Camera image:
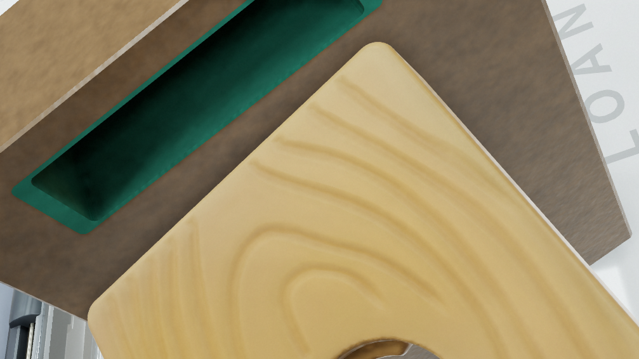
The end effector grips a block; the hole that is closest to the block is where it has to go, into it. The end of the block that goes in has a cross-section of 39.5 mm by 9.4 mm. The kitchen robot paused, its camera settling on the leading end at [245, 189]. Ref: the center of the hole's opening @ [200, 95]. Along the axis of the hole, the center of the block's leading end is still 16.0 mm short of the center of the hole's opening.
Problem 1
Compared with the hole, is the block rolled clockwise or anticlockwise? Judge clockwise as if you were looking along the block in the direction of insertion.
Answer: anticlockwise
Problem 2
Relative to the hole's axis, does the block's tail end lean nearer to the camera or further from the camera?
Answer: further
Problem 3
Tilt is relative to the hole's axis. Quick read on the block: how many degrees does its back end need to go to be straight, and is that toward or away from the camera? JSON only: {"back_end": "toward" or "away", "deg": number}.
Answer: {"back_end": "toward", "deg": 13.1}
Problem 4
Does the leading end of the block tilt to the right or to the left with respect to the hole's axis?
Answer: left
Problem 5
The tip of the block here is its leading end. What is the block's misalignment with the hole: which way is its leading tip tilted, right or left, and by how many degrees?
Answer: Left, 6.3 degrees
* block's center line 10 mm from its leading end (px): [297, 269]
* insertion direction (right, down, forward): [-0.39, -0.65, 0.64]
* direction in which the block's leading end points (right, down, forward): [-0.53, -0.72, 0.44]
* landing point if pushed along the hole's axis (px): [198, 95]
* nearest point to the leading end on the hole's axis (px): [247, 189]
